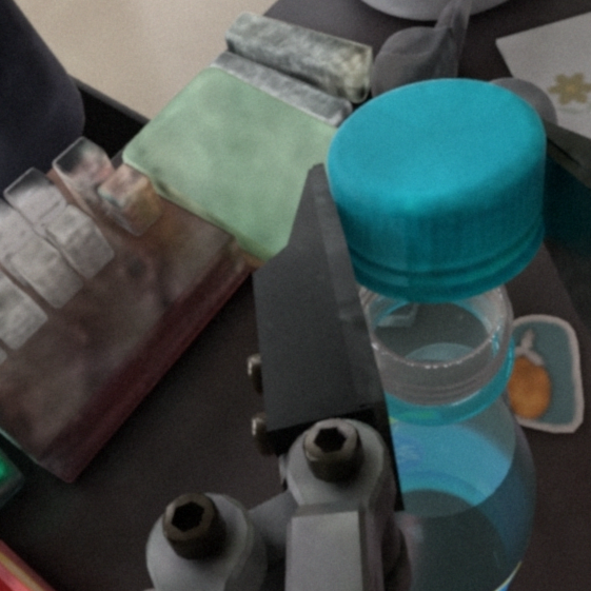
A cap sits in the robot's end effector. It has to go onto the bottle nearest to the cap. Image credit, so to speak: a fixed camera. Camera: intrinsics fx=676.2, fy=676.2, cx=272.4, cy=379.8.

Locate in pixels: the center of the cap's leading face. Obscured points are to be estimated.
(435, 229)
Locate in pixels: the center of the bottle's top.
(431, 305)
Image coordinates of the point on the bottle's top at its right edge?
(510, 306)
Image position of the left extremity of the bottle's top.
(356, 305)
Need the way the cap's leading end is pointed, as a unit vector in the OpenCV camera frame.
[0.22, 0.59, 0.78]
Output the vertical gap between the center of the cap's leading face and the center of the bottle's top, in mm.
8 mm
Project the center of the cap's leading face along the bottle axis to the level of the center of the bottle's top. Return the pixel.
(434, 258)
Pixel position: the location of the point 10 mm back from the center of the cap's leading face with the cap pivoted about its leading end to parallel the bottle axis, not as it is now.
(437, 186)
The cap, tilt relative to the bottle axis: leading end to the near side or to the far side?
Near side
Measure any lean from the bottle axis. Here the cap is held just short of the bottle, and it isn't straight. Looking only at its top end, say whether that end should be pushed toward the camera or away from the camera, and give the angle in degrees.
Toward the camera, 11°
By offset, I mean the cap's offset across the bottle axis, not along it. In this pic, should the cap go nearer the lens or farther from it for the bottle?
Nearer
